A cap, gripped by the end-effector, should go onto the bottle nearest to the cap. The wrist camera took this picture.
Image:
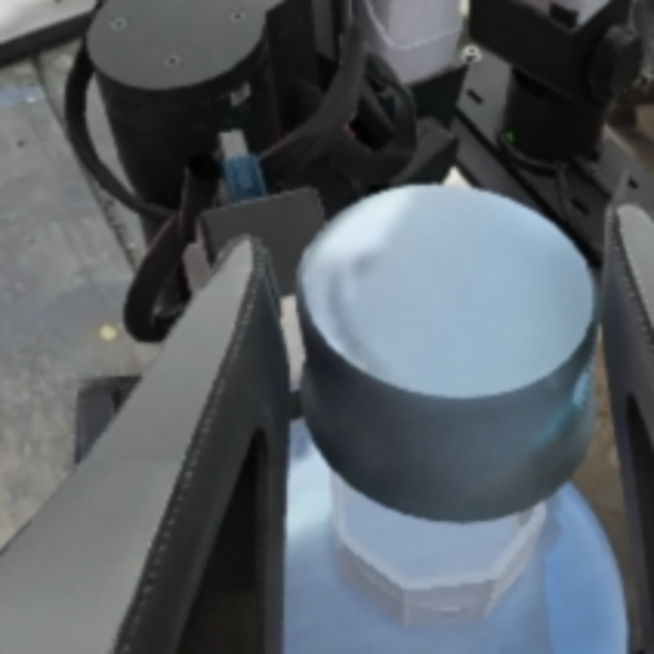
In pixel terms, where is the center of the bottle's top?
(438, 488)
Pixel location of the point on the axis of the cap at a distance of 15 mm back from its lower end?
(457, 315)
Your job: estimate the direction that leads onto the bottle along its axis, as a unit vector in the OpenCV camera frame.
[-0.05, 0.70, 0.71]
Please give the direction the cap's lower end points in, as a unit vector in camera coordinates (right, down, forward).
[-0.05, 0.77, 0.64]
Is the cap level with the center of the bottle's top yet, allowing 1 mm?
No
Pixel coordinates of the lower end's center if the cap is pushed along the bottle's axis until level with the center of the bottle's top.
(440, 457)
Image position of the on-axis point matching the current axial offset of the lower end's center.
(446, 431)
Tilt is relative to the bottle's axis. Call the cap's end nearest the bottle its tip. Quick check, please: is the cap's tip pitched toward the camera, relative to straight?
Yes
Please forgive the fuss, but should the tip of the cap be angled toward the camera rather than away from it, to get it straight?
No
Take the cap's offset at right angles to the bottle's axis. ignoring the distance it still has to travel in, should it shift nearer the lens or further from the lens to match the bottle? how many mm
nearer the lens, 4 mm
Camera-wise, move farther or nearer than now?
Nearer
